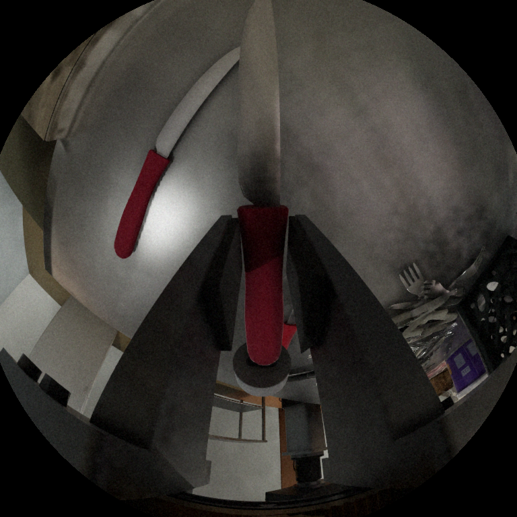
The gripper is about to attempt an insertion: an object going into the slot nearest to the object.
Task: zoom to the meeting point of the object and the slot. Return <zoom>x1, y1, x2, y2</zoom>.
<zoom>220, 270, 350, 400</zoom>
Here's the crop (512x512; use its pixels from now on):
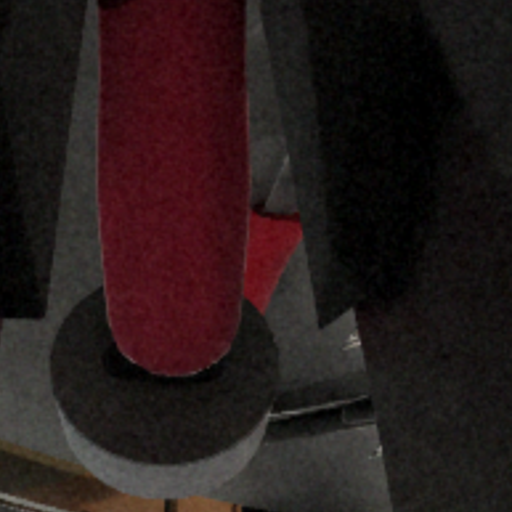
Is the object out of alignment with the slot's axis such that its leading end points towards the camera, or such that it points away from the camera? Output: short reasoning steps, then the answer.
If it were straight, the object would be seen about 26° from end-on
It's seen about 29° from end-on
Its tail end leans 29 - 26 = 3° away from the camera, so its leading end points towards the camera
Answer: towards
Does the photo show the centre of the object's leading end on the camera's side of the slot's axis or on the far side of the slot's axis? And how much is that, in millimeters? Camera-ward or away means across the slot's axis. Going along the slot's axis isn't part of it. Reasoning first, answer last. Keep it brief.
Leading end at [173, 363], slot at [164, 361]
Gap along the axis ≈ 4.3 mm
Pushed straight in, it lands at [173, 374]
Its miss has a component of 13.1 px towards the camera
Scale that way ≈ 4.94 px/mm
Offset = 13.1 / 4.94 = 2.7 mm
Answer: 2.7 mm to the camera's side
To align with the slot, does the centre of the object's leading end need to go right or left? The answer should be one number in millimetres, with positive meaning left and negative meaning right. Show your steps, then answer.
Leading end at [173, 363], slot at [164, 361]
Gap along the axis ≈ 4.3 mm
Pushed straight in, it lands at [173, 374]
Its miss has a component of 8.9 px right
Scale that way ≈ 5.76 px/mm
Offset = 8.9 / 5.76 = 1.5 mm
Answer: +1.5
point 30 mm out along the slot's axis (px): [165, 271]
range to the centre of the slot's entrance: 13.9 cm
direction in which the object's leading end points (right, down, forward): [0.02, 0.87, 0.50]
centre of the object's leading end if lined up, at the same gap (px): [164, 350]
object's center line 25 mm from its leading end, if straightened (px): [175, 289]
